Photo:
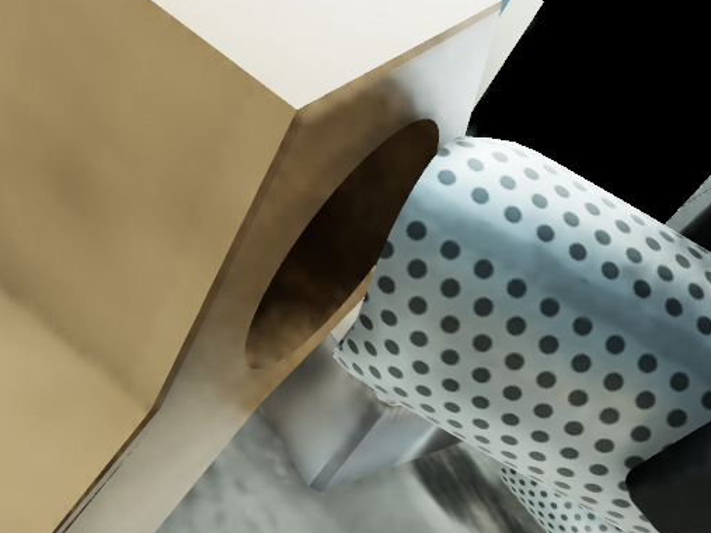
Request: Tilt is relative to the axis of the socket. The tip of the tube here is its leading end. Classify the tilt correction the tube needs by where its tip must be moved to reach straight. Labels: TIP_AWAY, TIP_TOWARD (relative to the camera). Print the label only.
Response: TIP_AWAY
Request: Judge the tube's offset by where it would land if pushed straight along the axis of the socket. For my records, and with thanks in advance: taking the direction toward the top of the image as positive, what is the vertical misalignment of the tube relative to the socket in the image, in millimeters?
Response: +6.5 mm
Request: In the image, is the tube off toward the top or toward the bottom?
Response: Top
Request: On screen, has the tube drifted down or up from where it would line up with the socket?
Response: Up
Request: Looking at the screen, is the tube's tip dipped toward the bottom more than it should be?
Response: Yes
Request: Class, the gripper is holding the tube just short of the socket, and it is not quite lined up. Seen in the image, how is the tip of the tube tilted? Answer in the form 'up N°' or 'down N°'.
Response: down 8°
